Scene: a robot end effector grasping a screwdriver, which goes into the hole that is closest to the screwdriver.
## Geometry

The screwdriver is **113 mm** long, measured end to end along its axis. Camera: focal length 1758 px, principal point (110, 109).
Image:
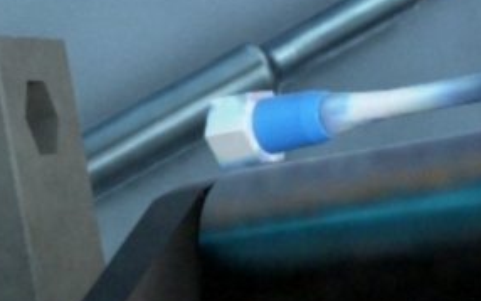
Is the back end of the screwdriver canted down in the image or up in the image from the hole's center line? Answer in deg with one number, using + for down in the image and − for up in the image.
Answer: 0

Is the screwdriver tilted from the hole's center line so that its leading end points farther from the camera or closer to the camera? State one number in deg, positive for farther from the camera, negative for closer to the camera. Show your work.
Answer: If it were straight, the screwdriver would be seen about 73° from end-on
It's seen about 55° from end-on
Its back end leans 73 - 55 = 18° closer to the camera, so its leading end points farther from the camera
=> 18

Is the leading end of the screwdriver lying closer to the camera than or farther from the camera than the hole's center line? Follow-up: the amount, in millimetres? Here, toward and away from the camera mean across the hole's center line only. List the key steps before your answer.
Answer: Leading end at (226, 133), hole at (42, 117)
Gap along the axis ≈ 22.0 mm
Pushed straight in, it lands at (57, 166)
Its miss has a component of 5.1 px farther from the camera
Scale that way ≈ 3.12 px/mm
Offset = 5.1 / 3.12 = 1.6 mm
=> 1.6 mm farther

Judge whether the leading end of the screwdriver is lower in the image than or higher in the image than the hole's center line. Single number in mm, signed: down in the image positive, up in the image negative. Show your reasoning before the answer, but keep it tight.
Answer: Leading end at (226, 133), hole at (42, 117)
Gap along the axis ≈ 22.0 mm
Pushed straight in, it lands at (57, 166)
Its miss has a component of 50.8 px down in the image
Scale that way ≈ 8.18 px/mm
Offset = 50.8 / 8.18 = 6.2 mm
=> 6.2
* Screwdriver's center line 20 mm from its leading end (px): (371, 107)
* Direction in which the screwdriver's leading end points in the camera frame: [-0.77, 0.16, 0.62]
